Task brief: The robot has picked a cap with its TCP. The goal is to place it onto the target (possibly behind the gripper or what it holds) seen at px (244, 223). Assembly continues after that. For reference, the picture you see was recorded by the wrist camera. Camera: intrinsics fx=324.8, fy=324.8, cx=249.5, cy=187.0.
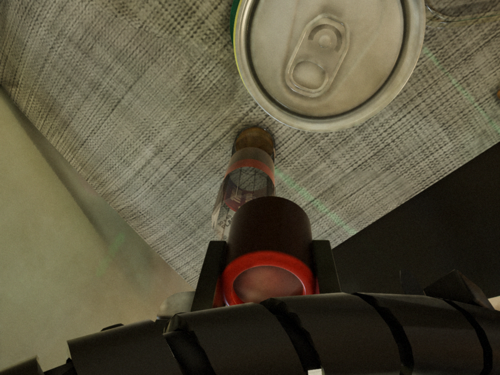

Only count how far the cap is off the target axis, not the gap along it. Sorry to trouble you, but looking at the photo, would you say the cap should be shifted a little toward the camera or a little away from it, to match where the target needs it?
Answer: away
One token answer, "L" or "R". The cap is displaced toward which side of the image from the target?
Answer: R
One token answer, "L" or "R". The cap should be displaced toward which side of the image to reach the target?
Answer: L
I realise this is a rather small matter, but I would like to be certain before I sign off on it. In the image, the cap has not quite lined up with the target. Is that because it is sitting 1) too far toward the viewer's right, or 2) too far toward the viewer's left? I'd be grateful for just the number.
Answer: 1
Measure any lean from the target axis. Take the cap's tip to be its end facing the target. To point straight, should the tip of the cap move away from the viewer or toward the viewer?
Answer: away
